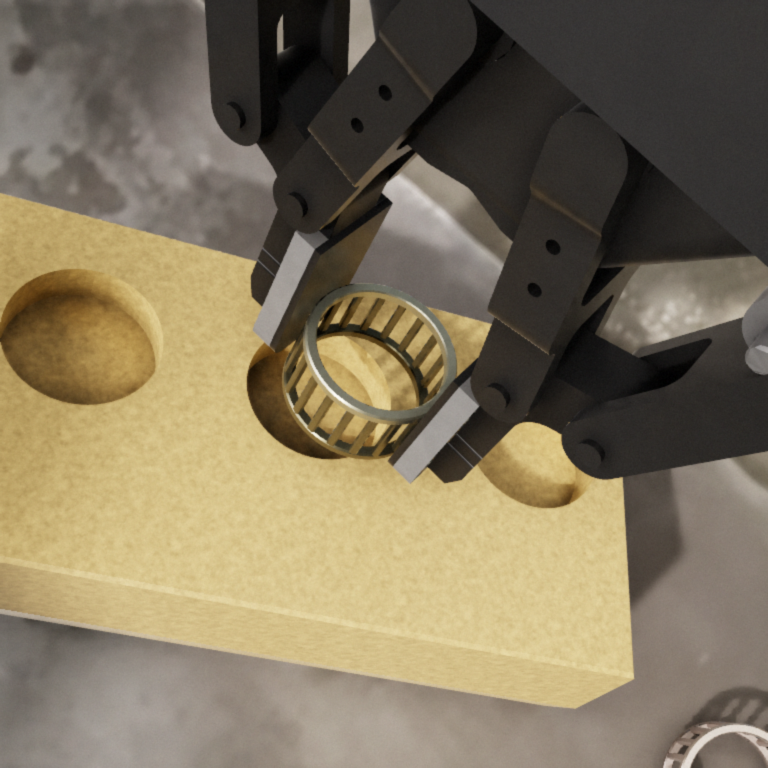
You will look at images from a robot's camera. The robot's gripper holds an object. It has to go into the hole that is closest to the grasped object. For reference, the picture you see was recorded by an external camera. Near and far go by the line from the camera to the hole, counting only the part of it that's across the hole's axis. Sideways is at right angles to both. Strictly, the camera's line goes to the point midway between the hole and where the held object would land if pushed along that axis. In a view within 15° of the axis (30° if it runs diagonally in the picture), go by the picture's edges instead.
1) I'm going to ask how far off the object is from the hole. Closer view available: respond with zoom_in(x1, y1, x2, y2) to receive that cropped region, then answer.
zoom_in(160, 230, 510, 580)
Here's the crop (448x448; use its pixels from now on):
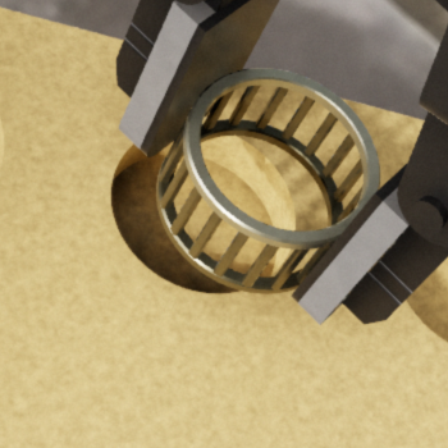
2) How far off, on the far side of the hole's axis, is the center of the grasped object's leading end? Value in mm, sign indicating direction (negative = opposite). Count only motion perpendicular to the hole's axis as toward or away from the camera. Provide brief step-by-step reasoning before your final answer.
Leading end at [249, 207], hole at [205, 206]
Gap along the axis ≈ 16.4 mm
Pushed straight in, it lands at [221, 250]
Its miss has a component of 28.6 px to the near side
Scale that way ≈ 4.61 px/mm
Offset = 28.6 / 4.61 = 6.2 mm
So: -6.2
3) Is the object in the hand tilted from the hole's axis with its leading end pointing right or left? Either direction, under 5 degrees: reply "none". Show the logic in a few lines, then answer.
Leading end at [249, 207]
10 mm back along its center line: [269, 177]
If it were straight, that would be at [268, 178]
The difference has a component of 0.0 px right
At about 6.05 px/mm, that's 0.0 / 6.05 = 0.0 mm
Its back end leans asin(0.0 / 10) = 0° that way
So: none
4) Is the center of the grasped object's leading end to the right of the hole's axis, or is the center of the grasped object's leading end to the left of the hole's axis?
Right
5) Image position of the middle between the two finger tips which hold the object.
[265, 179]
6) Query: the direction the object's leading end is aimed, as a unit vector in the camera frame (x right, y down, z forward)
[-0.34, 0.50, 0.80]
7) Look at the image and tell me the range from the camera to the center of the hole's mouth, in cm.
25.5 cm
